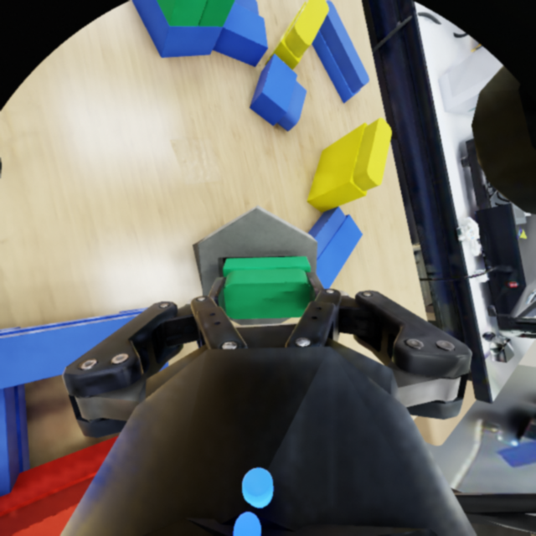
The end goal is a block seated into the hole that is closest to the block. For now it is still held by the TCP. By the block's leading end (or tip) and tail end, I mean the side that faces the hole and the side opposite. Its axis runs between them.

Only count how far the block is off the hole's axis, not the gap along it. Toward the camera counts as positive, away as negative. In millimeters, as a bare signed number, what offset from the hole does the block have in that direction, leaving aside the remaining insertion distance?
3.3
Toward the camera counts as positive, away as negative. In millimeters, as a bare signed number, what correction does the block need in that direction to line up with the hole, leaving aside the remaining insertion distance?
-3.3
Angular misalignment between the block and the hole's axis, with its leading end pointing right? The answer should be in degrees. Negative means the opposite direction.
-0.5
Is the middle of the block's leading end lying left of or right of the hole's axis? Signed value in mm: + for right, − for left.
6.7
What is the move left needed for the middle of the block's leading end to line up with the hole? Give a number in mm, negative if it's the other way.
6.7
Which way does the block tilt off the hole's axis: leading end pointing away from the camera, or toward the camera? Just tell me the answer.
Toward
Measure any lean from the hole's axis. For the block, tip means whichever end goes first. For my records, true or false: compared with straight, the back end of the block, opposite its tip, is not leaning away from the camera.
False
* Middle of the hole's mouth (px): [258, 276]
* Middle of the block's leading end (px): [266, 275]
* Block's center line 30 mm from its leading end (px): [267, 294]
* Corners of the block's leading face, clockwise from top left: [225, 258], [306, 256], [305, 291], [229, 293]
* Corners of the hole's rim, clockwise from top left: [217, 257], [298, 255], [297, 294], [220, 295]
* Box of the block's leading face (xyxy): [225, 256, 306, 293]
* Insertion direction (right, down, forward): [-0.01, -0.30, 0.95]
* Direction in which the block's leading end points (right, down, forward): [-0.02, -0.41, 0.91]
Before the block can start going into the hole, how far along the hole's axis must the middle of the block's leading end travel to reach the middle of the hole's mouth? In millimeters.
Unclear from this far: roughly 0 to 16 mm. A closer look would settle it.
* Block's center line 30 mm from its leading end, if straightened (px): [267, 289]
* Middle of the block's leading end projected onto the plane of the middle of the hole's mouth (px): [266, 272]
